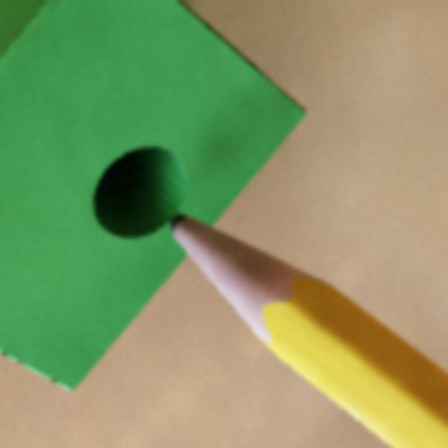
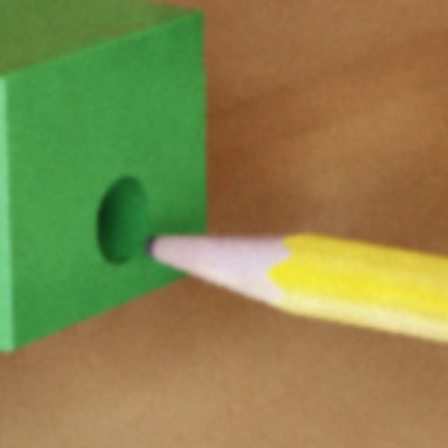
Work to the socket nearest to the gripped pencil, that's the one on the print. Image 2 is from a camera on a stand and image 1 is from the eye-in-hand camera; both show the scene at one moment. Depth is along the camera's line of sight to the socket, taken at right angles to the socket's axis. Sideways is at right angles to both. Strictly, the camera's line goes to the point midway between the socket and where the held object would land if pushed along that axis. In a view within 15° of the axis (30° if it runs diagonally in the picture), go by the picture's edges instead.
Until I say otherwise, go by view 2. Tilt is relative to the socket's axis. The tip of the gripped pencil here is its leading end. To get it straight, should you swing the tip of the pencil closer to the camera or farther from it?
farther

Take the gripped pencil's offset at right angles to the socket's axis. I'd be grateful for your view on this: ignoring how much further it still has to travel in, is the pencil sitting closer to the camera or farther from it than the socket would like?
farther

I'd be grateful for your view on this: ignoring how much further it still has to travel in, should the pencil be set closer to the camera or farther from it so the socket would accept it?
closer

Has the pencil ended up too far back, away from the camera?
Yes

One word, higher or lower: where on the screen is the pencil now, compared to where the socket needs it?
lower

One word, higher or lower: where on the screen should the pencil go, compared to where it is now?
higher
